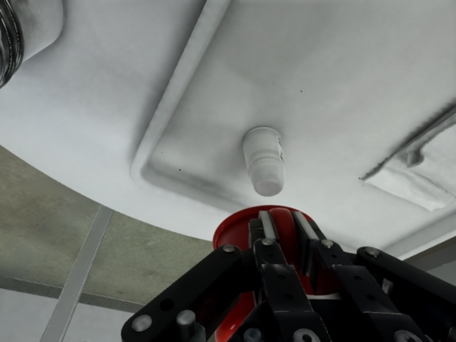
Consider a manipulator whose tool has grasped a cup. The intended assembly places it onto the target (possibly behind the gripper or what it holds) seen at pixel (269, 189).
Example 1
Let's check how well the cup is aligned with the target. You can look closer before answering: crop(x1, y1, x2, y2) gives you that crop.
crop(200, 150, 360, 310)
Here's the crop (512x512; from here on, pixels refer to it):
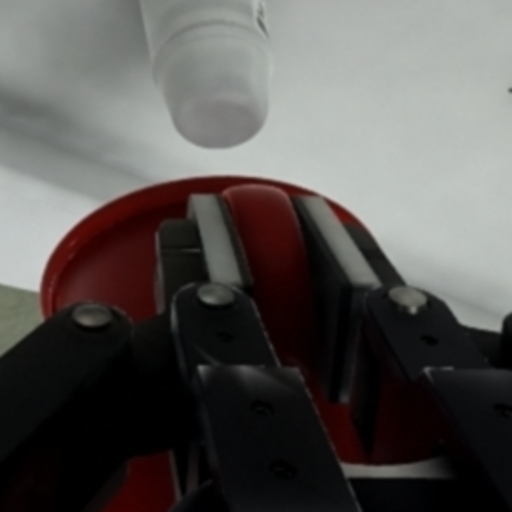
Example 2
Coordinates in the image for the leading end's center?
(210, 291)
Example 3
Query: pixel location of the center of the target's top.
(221, 125)
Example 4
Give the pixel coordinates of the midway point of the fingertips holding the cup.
(251, 242)
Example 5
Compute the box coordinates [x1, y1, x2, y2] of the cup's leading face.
[41, 170, 382, 386]
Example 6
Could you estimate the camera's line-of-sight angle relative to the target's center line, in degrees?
49
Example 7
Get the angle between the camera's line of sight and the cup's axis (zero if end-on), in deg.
53
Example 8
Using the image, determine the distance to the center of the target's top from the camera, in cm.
24.4 cm
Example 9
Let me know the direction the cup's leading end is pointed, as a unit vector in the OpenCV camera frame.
[0.01, -0.60, 0.80]
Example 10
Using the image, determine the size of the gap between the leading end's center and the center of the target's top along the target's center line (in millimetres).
43
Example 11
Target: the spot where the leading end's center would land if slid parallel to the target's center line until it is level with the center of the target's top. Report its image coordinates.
(195, 168)
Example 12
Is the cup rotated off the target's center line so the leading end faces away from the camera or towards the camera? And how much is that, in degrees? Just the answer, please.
7 degrees away
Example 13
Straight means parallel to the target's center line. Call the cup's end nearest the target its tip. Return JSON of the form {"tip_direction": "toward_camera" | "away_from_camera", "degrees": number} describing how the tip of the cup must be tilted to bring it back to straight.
{"tip_direction": "toward_camera", "degrees": 7}
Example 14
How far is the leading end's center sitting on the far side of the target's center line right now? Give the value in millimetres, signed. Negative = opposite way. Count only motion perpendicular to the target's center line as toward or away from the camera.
18
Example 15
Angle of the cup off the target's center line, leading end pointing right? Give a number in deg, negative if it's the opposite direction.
-1
